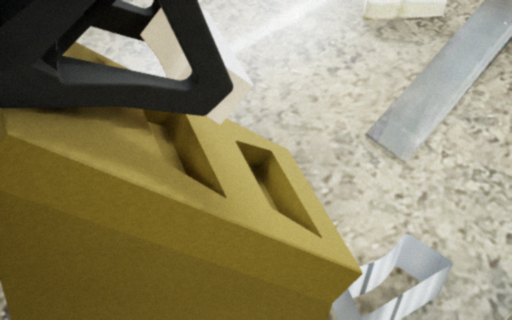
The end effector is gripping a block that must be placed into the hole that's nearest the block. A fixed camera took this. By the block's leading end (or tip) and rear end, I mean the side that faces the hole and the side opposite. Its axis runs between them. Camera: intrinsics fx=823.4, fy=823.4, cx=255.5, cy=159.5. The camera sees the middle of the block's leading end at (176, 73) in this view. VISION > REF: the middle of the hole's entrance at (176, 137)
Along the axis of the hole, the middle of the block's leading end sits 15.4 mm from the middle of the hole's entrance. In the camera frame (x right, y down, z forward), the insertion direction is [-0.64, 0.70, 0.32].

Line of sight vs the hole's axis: 69°
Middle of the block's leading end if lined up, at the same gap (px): (204, 105)
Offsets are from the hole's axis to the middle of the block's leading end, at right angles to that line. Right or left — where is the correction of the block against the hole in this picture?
Right
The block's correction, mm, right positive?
14 mm
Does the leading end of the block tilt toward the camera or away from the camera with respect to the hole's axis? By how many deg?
0°
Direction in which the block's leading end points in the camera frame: [-0.63, 0.71, 0.32]
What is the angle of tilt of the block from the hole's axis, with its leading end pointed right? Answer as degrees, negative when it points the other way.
1
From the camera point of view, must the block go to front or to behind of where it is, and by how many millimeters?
To front, 7 mm
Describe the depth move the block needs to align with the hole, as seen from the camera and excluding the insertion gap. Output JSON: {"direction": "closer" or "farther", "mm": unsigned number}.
{"direction": "closer", "mm": 7}
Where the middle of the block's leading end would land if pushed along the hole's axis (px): (149, 105)
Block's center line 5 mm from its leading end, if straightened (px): (185, 63)
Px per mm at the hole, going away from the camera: 1.0
